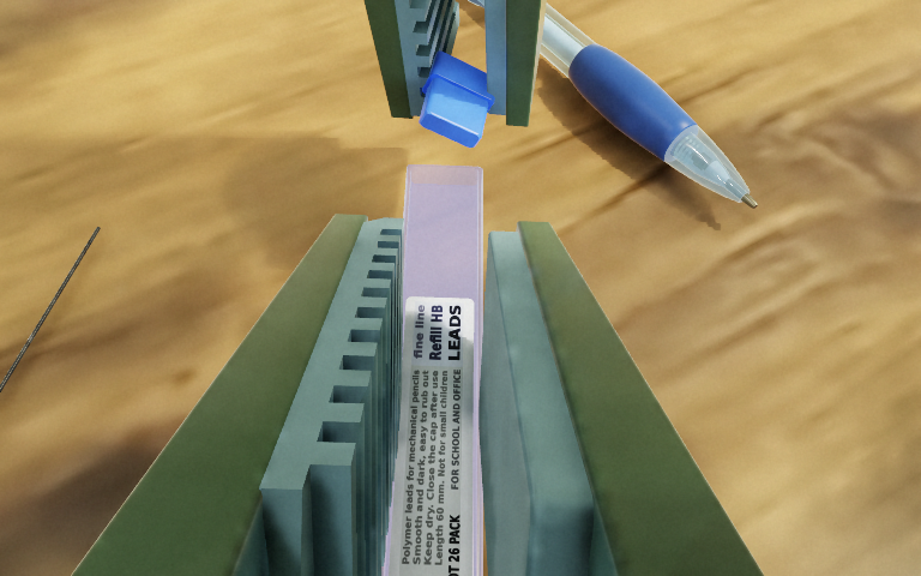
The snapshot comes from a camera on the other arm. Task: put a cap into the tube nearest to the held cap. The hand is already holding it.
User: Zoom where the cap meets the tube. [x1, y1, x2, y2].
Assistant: [340, 50, 520, 230]
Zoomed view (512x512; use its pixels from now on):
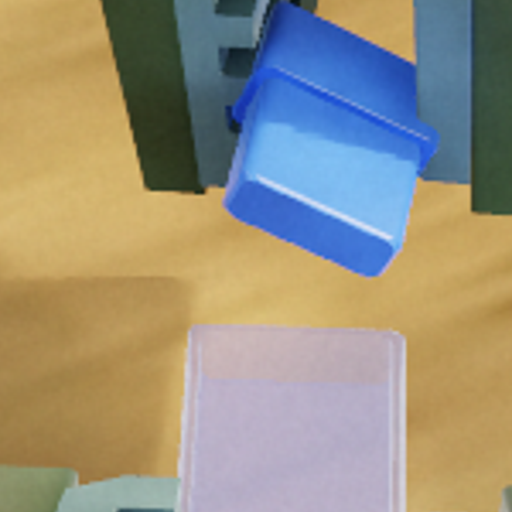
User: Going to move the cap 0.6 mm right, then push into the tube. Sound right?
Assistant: Not yet. That move goes the wrong way. Tilt the cap's back end 8° left, pivoting on its leading end. Turn it 23° clockwise, as seen from its back end. Shift the cap 0.6 mm left. Then push it straight in.
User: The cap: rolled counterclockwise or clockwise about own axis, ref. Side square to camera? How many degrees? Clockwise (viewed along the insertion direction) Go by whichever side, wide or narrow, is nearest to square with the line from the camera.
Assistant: counterclockwise, 15°
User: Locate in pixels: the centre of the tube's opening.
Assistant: (296, 357)
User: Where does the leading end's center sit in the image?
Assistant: (311, 230)
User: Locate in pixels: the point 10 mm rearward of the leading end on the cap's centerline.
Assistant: (341, 98)
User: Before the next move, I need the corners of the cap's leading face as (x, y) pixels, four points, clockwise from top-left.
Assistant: (242, 171), (406, 246), (376, 286), (216, 213)
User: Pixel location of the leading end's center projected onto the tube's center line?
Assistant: (300, 230)
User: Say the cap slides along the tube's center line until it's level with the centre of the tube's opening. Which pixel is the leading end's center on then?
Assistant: (307, 357)
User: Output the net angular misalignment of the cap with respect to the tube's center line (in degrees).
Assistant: 8°
